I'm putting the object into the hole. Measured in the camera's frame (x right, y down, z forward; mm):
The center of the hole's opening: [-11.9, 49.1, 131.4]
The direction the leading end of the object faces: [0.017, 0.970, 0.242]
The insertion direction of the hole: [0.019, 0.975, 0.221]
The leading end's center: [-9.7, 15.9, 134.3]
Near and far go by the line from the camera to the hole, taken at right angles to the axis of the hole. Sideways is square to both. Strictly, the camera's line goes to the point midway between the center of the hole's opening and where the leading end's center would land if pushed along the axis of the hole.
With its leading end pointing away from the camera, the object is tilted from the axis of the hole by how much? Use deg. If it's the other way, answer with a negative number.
1

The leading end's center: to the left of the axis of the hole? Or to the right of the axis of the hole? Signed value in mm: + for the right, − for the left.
3.8

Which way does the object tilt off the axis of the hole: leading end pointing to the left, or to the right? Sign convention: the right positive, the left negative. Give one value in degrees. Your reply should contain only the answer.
0

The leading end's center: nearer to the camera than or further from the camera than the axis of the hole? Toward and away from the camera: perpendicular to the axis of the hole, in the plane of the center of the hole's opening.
further
